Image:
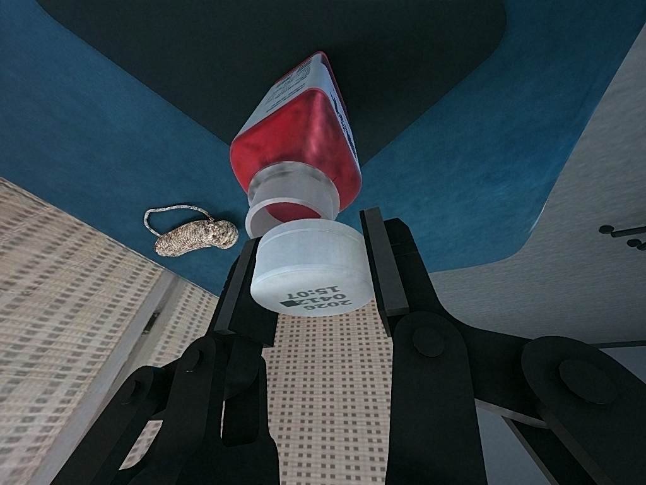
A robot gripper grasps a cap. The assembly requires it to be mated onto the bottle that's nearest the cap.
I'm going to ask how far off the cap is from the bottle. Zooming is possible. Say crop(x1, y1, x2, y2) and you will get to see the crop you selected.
crop(190, 100, 460, 370)
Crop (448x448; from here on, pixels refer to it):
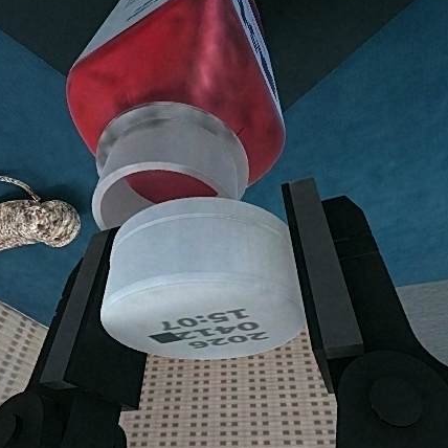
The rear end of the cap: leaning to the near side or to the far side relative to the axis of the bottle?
far side
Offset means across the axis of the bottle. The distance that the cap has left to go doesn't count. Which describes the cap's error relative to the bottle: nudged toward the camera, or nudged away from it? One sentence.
It's nudged away from the camera.
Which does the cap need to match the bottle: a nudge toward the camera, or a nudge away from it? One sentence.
It needs a nudge toward the camera.
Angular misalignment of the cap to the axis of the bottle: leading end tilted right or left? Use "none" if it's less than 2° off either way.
left
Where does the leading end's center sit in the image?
[206, 258]
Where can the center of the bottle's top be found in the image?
[166, 221]
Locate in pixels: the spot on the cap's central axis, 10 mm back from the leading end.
[205, 298]
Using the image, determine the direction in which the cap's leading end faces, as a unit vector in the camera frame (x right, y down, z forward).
[-0.02, -0.80, 0.60]
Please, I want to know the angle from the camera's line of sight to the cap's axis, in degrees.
57°
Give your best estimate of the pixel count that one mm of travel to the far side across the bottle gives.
2.9
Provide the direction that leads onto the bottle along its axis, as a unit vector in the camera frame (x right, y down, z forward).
[0.01, -0.76, 0.65]
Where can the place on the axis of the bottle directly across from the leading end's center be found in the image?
[161, 249]
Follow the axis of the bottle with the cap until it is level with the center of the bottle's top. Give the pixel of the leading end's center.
[207, 230]
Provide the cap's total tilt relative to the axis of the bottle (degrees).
4°
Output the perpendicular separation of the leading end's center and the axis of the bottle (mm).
10.0 mm
